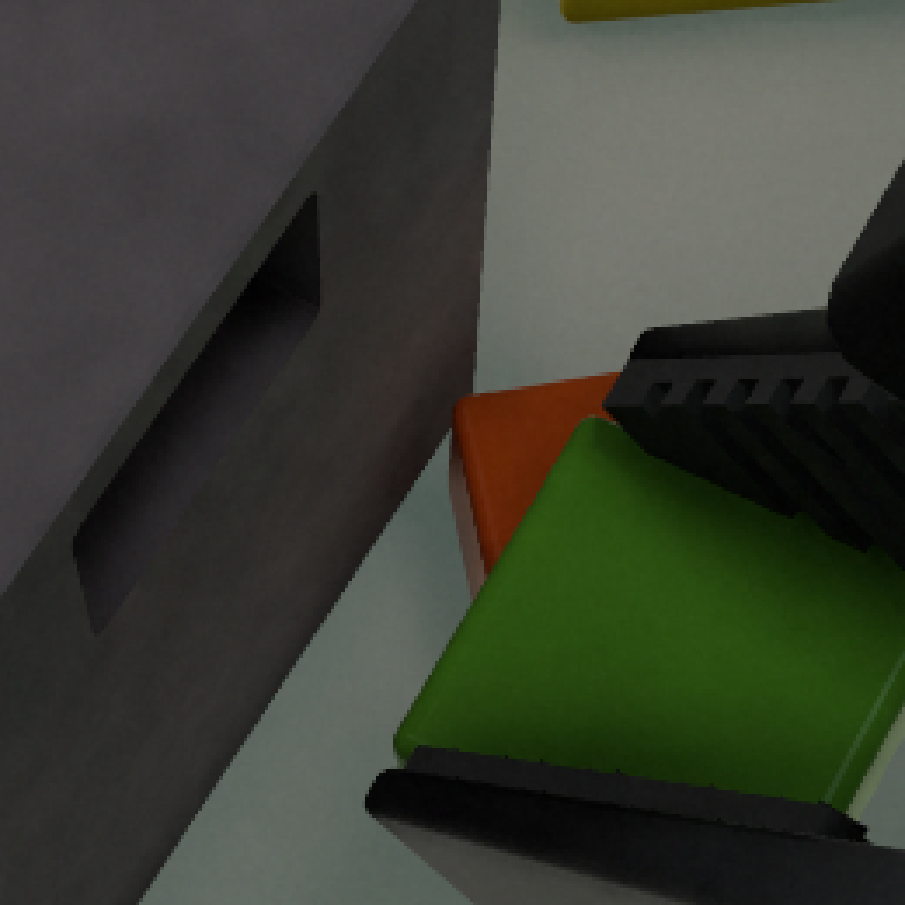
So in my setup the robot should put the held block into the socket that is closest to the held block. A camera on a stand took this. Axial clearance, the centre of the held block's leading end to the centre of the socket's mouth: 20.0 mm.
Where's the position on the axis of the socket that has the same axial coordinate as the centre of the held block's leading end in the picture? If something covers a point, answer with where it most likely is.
(464, 559)

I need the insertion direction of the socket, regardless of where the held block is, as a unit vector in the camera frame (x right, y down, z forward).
[-0.84, -0.48, 0.26]

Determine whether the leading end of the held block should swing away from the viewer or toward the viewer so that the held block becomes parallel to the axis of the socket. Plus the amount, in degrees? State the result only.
2.7° toward

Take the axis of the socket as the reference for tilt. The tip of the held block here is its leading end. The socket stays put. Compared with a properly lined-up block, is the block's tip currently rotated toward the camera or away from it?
The tip is rotated 2.7° away from the camera.

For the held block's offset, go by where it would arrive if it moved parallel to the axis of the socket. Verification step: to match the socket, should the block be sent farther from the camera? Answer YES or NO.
NO

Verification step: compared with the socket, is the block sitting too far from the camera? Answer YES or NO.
YES

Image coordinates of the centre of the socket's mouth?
(203, 418)

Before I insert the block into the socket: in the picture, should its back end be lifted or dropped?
Dropped

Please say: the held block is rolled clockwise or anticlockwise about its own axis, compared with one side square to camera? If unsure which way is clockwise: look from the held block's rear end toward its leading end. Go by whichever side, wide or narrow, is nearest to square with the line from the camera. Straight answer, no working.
Clockwise

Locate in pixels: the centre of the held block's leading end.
(489, 615)

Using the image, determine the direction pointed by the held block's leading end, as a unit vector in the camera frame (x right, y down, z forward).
[-0.85, -0.43, 0.30]

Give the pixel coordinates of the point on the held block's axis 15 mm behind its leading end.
(679, 708)

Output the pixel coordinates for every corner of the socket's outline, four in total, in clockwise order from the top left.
(317, 184), (321, 310), (95, 642), (69, 540)

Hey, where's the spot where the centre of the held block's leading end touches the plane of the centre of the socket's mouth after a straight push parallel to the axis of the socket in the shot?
(252, 485)
